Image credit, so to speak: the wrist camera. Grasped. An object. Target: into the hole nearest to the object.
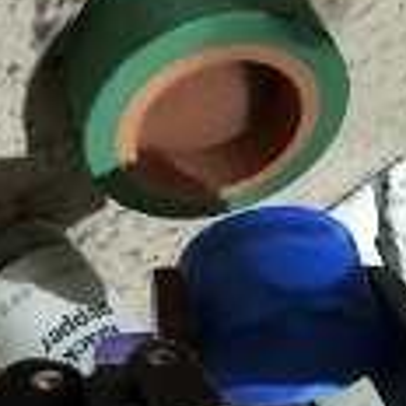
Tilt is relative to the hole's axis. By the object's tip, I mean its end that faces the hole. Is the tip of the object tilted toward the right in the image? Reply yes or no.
yes
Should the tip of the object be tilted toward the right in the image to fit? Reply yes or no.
no
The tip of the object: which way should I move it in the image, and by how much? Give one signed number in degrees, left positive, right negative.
8.1°
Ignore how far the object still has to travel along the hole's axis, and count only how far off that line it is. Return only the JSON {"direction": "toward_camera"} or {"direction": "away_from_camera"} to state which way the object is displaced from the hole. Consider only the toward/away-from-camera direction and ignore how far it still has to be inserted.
{"direction": "away_from_camera"}
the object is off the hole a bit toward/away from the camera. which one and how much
away, 10.9 mm
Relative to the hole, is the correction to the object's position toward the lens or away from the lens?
Toward the lens
